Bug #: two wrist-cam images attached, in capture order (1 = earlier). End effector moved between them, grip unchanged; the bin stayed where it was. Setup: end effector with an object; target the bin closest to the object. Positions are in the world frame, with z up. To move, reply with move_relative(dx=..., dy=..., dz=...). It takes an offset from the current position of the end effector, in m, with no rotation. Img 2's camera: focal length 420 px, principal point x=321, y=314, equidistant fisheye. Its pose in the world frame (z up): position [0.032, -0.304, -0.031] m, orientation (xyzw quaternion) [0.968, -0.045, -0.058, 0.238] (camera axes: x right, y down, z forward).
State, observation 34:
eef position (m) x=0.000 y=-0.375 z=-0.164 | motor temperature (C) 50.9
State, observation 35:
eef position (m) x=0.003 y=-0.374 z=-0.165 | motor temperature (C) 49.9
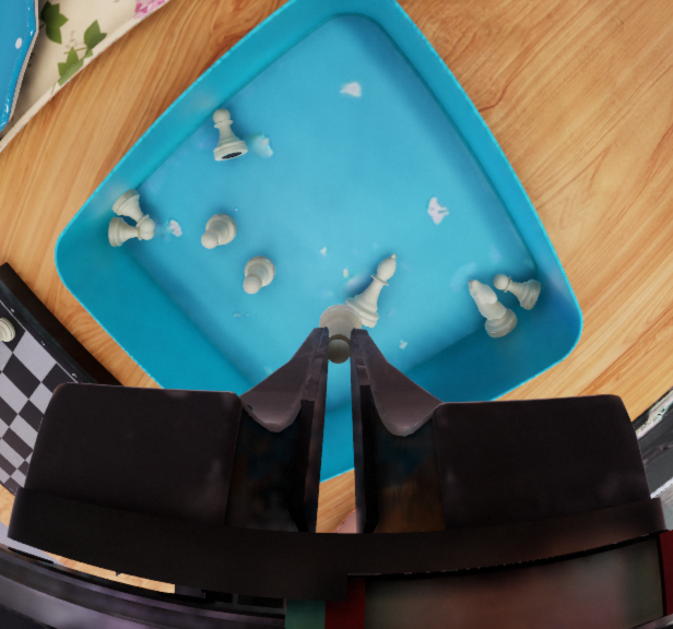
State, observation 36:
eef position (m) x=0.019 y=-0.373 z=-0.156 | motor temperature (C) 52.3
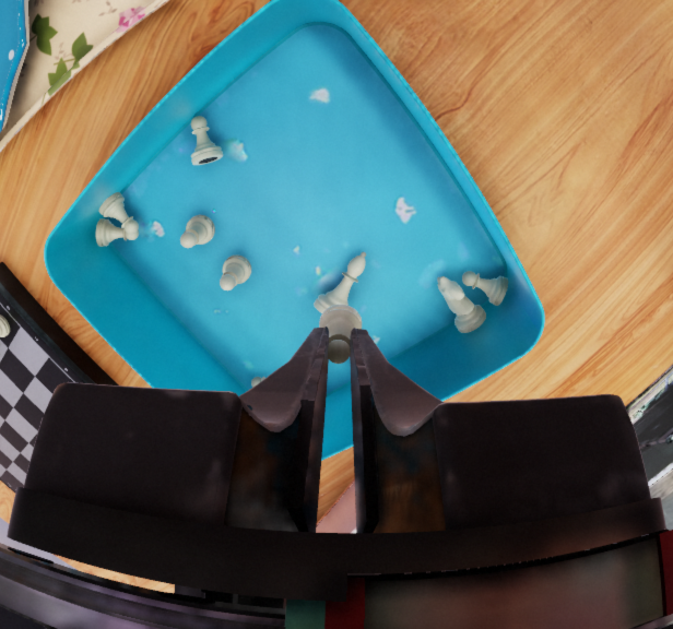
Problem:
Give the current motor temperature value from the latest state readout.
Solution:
52.3 C
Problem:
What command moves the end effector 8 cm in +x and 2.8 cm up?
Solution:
move_relative(dx=0.080, dy=0.000, dz=0.028)
